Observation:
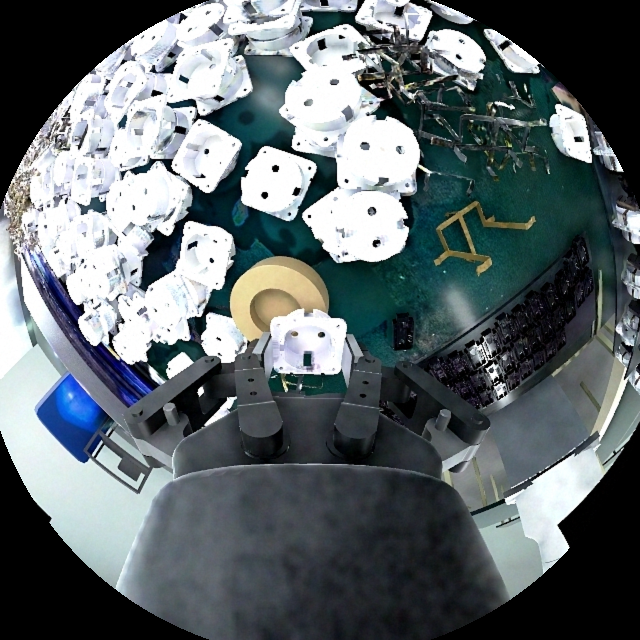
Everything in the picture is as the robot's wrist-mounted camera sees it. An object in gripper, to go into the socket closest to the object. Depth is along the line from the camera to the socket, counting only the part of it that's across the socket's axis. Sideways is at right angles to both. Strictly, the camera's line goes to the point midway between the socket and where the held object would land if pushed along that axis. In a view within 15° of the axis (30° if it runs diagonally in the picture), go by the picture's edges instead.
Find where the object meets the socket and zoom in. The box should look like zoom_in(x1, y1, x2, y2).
zoom_in(210, 190, 400, 380)
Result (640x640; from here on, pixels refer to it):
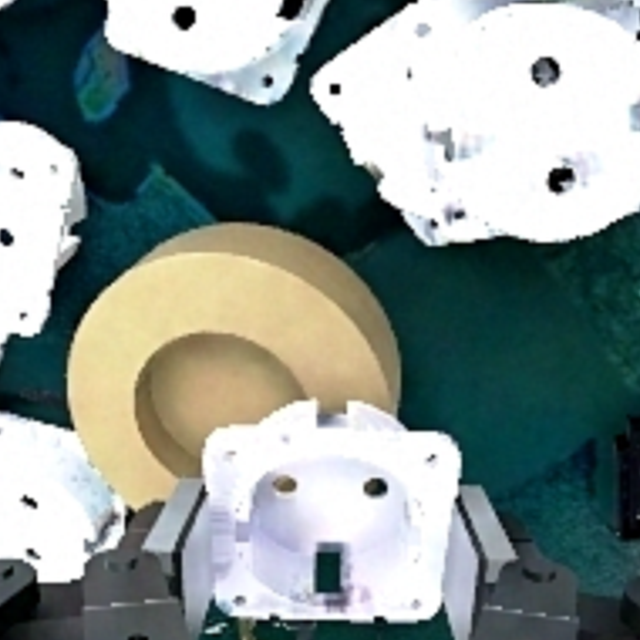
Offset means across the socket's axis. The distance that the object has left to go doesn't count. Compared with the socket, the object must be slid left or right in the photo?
Left
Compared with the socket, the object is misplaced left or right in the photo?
Right
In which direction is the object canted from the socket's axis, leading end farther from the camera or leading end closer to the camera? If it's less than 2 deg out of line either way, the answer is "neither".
Farther
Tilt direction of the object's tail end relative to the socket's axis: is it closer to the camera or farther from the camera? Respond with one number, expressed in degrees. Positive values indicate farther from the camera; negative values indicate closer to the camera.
-3.9
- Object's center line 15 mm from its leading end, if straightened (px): (318, 525)
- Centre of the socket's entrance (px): (220, 418)
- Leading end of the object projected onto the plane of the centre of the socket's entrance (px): (337, 458)
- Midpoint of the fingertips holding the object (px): (329, 536)
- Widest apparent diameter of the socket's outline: 186 px
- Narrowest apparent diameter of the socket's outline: 155 px
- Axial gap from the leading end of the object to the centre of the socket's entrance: 10.4 mm
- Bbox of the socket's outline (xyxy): [133, 332, 313, 495]
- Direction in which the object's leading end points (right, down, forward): [-0.04, -0.50, 0.87]
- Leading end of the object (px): (330, 483)
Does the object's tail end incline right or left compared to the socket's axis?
Right
